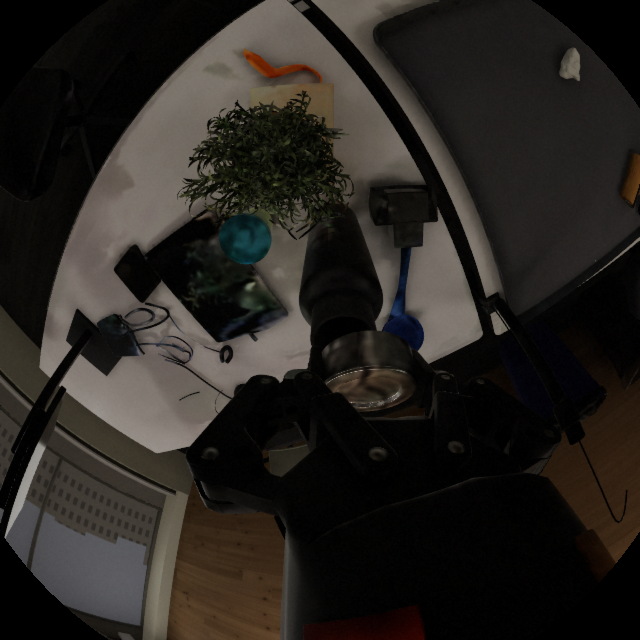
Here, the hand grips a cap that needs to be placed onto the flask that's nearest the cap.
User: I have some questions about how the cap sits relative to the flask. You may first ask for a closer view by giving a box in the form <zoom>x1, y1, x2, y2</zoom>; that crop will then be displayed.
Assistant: <zoom>270, 240, 440, 410</zoom>
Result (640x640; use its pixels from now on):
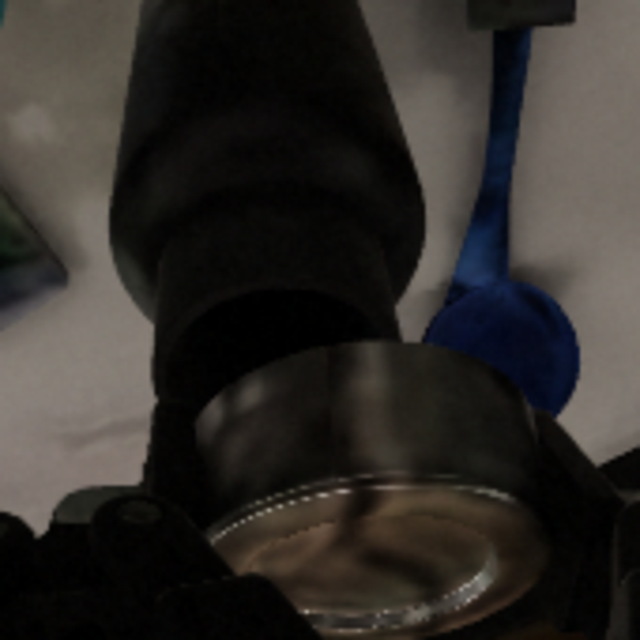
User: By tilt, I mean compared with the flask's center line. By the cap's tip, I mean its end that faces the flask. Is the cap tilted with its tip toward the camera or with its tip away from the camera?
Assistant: It's tilted 9° with its tip toward the camera.
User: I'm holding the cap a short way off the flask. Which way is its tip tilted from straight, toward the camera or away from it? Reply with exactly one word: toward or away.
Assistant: toward
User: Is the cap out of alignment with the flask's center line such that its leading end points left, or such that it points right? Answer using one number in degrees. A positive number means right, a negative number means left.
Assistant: 2
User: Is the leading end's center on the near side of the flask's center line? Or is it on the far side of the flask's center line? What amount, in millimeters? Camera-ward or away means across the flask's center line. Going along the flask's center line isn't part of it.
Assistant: near side, 8.2 mm
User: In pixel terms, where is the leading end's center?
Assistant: (361, 448)
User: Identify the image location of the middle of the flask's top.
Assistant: (279, 377)
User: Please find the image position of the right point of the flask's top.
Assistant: (407, 362)
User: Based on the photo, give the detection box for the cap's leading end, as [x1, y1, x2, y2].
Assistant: [188, 337, 532, 532]
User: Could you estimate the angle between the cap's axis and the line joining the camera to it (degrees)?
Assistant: 57°
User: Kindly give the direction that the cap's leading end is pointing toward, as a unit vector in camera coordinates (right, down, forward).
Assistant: [0.02, -0.74, 0.67]
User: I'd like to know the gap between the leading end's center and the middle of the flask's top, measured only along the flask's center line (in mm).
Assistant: 27.6 mm
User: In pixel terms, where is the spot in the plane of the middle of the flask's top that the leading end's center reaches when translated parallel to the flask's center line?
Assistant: (344, 337)
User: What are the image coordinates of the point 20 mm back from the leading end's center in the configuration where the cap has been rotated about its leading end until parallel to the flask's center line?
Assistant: (375, 547)
